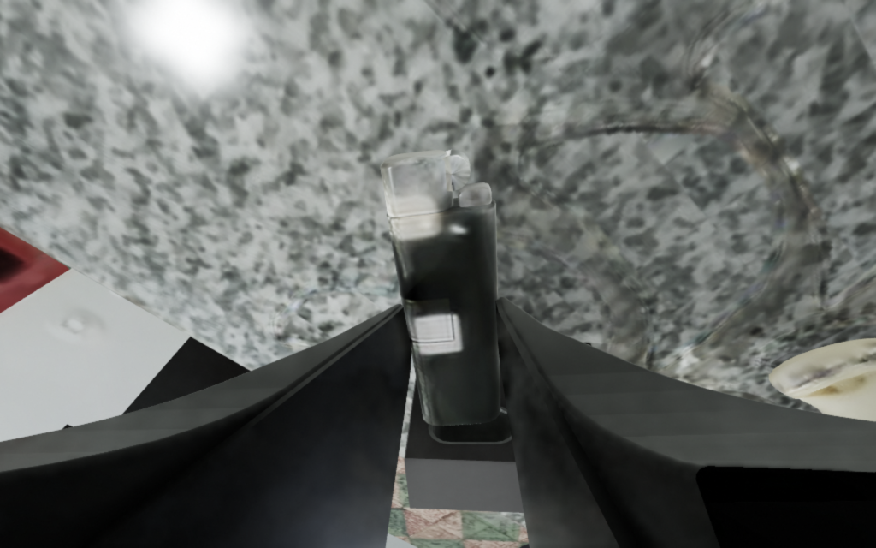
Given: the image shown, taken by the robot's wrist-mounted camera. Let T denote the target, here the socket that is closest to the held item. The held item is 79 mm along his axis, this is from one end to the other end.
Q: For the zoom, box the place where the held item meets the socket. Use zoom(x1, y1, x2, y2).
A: zoom(260, 140, 650, 530)
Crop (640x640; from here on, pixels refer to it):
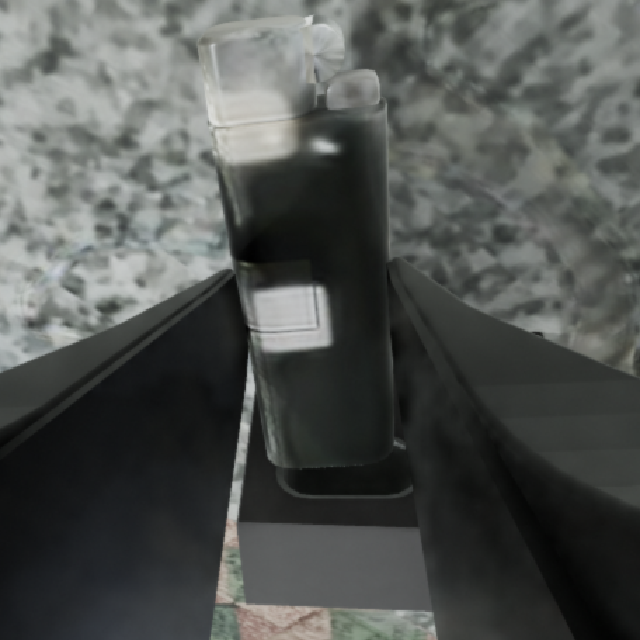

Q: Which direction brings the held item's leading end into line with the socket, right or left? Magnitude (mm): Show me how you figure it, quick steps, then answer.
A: Leading end at (330, 445), socket at (349, 464)
Gap along the axis ≈ 2.8 mm
Pushed straight in, it lands at (330, 455)
Its miss has a component of 19.2 px left
Scale that way ≈ 5.27 px/mm
Offset = 19.2 / 5.27 = 3.6 mm
Answer: 3.6 mm right

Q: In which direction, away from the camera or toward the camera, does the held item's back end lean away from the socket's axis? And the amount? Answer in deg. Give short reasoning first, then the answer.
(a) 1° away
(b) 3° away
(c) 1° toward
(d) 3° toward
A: Leading end at (330, 445)
50 mm back along its center line: (305, 214)
If it were straight, that would be at (331, 221)
The difference has a component of 7.5 px away from the camera
At about 3.48 px/mm, that's 7.5 / 3.48 = 2.2 mm
Its back end leans asin(2.2 / 50) = 3° that way, so its leading end points toward the camera
Answer: b

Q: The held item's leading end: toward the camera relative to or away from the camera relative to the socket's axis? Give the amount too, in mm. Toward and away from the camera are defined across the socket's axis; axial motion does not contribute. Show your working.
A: Leading end at (330, 445), socket at (349, 464)
Gap along the axis ≈ 2.8 mm
Pushed straight in, it lands at (330, 455)
Its miss has a component of 8.7 px away from the camera
Scale that way ≈ 4.4 px/mm
Offset = 8.7 / 4.4 = 2.0 mm
Answer: 2.0 mm away

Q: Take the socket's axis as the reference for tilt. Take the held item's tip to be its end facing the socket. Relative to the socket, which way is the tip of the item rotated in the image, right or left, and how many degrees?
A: Right, 5 degrees

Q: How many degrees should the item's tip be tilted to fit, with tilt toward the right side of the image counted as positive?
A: -5°
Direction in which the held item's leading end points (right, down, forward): [0.11, 0.87, 0.48]
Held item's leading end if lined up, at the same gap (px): (349, 454)
